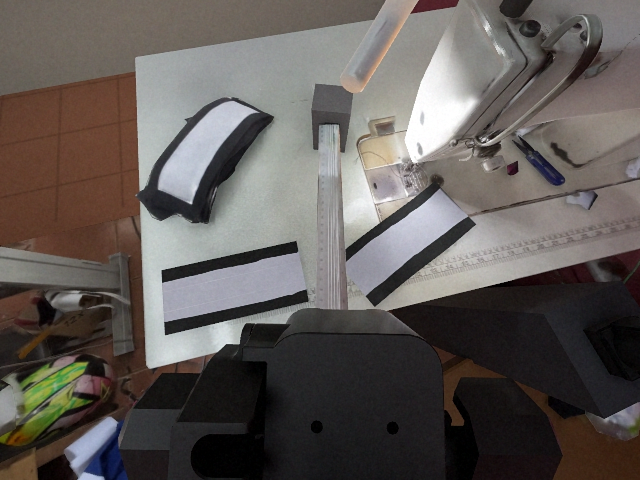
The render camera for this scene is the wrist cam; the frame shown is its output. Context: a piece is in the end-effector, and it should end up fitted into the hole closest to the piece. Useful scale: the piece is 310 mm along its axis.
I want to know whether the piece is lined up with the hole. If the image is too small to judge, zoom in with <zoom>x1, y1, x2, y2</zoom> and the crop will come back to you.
<zoom>290, 90, 390, 190</zoom>
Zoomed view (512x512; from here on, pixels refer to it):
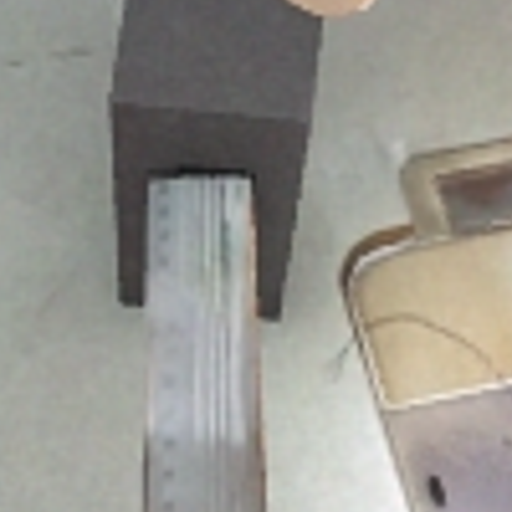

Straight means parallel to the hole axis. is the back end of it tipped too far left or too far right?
right

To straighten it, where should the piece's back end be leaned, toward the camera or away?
It should be leaned away from the camera.

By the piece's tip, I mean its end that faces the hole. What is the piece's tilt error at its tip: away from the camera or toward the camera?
The tip is off by 13.8° away from the camera.

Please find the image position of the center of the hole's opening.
x=201, y=172

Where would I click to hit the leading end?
x=199, y=180

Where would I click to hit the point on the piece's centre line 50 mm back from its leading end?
x=201, y=301

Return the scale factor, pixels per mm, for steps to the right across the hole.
3.5

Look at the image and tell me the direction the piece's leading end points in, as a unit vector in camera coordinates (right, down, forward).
[0.01, -0.88, 0.47]

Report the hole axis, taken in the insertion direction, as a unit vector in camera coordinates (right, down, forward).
[0.12, -0.96, 0.25]

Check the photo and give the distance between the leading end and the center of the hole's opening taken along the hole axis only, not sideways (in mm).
2.5 mm

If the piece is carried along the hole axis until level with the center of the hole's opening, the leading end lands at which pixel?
x=200, y=172

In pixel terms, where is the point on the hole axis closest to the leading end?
x=200, y=179
